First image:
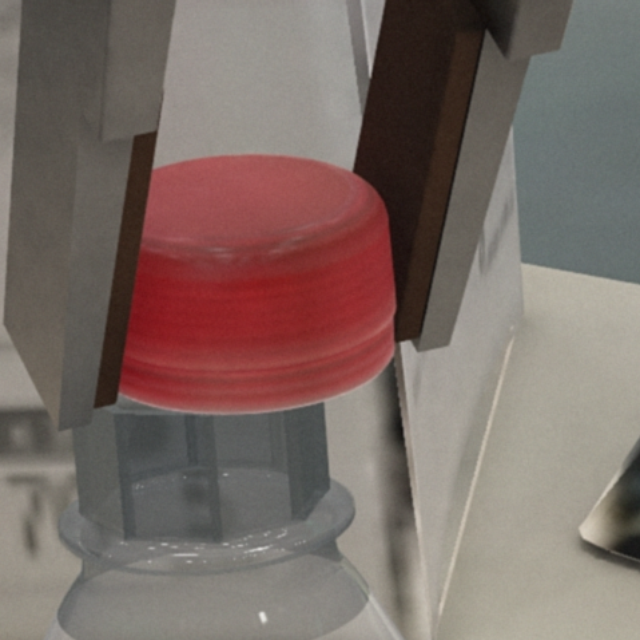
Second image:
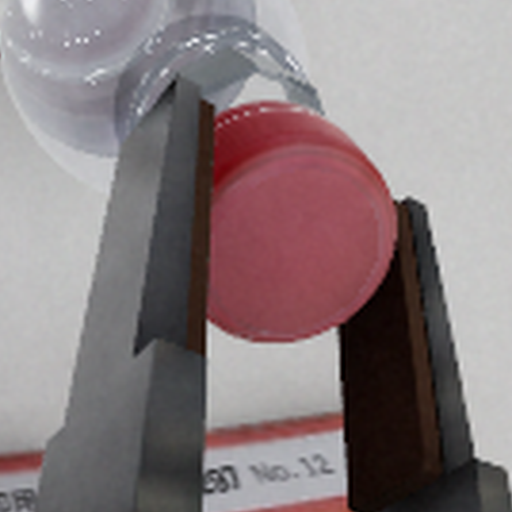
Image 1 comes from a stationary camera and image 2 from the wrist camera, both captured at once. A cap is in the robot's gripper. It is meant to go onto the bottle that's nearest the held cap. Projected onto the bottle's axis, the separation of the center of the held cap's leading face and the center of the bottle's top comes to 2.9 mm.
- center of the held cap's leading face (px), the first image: [244, 358]
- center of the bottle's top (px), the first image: [195, 376]
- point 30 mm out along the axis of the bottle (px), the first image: [173, 104]
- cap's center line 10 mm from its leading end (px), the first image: [239, 269]
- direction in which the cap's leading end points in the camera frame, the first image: [0.06, 0.92, 0.40]
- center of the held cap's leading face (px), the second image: [260, 200]
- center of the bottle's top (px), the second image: [252, 152]
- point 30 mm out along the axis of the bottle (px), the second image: [325, 223]
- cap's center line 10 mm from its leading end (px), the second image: [278, 227]
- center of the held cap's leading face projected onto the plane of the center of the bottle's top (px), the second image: [254, 193]
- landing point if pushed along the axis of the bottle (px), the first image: [246, 384]
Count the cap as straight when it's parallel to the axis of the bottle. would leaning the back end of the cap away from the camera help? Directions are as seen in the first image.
yes
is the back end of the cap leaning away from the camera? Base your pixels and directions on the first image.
no
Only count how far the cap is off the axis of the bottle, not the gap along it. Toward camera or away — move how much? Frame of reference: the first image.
3.8 mm away from the camera.
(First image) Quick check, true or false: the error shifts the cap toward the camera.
True
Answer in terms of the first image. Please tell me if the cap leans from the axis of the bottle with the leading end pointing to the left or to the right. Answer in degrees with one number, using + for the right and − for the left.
-1
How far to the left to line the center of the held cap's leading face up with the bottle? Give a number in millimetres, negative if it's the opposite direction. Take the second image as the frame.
+0.3
